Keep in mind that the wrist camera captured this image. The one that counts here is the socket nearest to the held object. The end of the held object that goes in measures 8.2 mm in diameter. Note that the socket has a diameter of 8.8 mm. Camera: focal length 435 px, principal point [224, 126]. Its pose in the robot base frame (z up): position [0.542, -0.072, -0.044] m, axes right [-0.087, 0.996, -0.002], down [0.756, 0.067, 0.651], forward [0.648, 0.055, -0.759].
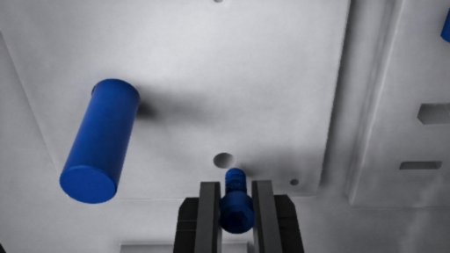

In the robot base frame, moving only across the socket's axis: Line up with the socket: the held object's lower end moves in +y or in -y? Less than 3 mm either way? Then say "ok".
-y
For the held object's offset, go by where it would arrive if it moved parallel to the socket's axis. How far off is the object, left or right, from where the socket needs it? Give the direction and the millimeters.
4.3 mm right
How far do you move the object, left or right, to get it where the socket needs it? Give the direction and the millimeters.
4.3 mm left
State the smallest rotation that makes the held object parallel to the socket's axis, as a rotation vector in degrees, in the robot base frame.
[-1, 15, 0]
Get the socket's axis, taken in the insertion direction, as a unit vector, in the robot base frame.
[0.00, 0.00, -1.00]
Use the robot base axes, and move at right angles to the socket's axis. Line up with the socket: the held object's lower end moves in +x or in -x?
-x
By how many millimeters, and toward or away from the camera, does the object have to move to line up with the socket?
4.2 mm toward the camera.
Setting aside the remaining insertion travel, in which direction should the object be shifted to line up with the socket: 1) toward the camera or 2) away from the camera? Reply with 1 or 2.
1
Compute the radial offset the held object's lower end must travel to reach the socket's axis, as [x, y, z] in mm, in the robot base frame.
[-3.7, -4.7, 0.0]
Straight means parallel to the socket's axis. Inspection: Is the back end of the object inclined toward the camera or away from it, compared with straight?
The back end is inclined 15° toward the camera.
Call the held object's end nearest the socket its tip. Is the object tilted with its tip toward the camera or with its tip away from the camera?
It's tilted 15° with its tip away from the camera.
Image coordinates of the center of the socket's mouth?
[224, 161]
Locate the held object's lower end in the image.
[235, 176]
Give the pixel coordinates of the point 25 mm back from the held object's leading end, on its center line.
[236, 214]
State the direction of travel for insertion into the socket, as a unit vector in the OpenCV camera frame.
[0.00, -0.65, 0.76]
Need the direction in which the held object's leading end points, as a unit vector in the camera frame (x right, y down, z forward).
[0.00, -0.43, 0.90]
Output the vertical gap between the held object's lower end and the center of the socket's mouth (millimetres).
4.4 mm
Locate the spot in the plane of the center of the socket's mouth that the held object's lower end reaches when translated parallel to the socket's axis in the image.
[235, 168]
